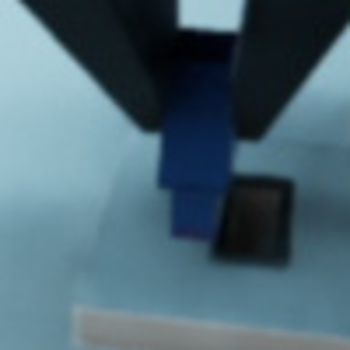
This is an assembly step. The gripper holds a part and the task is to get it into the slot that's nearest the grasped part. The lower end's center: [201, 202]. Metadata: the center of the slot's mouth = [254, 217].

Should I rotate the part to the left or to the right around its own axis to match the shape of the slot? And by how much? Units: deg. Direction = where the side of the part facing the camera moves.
2° right
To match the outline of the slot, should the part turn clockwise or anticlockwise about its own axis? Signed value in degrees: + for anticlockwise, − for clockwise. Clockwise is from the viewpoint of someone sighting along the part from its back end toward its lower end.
2
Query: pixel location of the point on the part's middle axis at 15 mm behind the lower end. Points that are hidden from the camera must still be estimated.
[204, 117]
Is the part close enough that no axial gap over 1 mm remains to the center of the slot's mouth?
no
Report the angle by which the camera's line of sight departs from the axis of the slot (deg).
53
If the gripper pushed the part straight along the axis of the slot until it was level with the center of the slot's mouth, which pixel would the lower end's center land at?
[200, 236]
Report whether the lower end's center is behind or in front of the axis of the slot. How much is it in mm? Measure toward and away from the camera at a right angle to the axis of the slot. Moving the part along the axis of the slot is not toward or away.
5.8 mm in front
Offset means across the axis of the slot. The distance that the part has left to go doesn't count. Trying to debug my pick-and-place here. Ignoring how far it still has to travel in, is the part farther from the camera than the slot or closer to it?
Closer
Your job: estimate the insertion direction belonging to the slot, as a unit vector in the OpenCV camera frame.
[-0.02, 0.74, 0.67]
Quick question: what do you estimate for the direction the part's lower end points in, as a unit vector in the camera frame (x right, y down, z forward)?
[0.00, 0.74, 0.67]
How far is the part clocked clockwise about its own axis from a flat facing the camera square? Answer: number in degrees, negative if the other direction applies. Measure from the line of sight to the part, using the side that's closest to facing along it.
7
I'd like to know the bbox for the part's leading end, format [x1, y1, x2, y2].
[170, 166, 230, 242]
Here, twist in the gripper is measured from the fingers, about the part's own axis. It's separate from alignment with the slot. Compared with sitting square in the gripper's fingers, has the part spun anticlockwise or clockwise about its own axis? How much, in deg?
1° clockwise
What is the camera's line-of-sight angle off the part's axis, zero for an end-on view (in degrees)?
53
